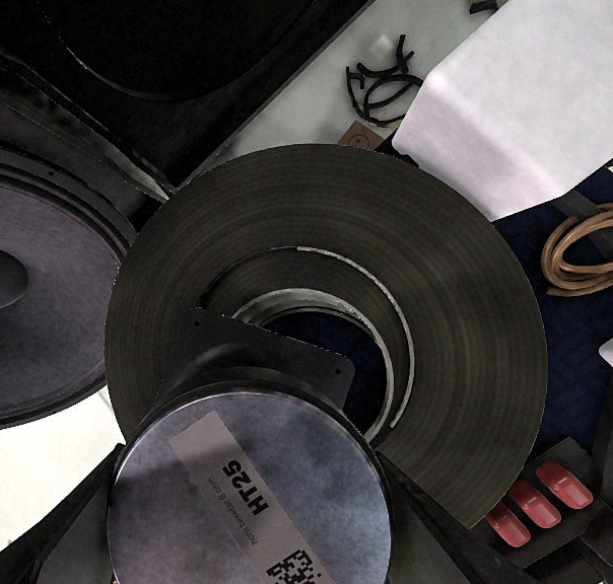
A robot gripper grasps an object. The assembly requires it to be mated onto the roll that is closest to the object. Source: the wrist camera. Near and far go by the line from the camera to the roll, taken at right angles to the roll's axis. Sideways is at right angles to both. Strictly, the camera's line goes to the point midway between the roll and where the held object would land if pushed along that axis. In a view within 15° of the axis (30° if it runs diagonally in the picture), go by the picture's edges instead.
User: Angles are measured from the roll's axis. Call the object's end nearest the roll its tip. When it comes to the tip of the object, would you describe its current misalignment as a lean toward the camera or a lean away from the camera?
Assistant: Away

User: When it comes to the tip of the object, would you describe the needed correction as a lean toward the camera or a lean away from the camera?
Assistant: Toward

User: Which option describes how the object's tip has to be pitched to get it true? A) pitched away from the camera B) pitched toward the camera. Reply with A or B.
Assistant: B

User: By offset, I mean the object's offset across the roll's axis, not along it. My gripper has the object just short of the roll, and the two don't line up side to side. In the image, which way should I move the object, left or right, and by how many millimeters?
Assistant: Right, 10.8 mm

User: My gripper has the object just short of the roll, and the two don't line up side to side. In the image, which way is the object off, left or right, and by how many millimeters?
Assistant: Left, 10.8 mm

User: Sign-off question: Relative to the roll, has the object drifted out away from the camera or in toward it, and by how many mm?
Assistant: Out away from the camera, 34.4 mm

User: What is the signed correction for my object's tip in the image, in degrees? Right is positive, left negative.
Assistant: 10°

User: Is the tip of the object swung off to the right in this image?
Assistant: No.

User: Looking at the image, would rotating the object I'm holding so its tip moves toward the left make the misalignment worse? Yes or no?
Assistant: Yes
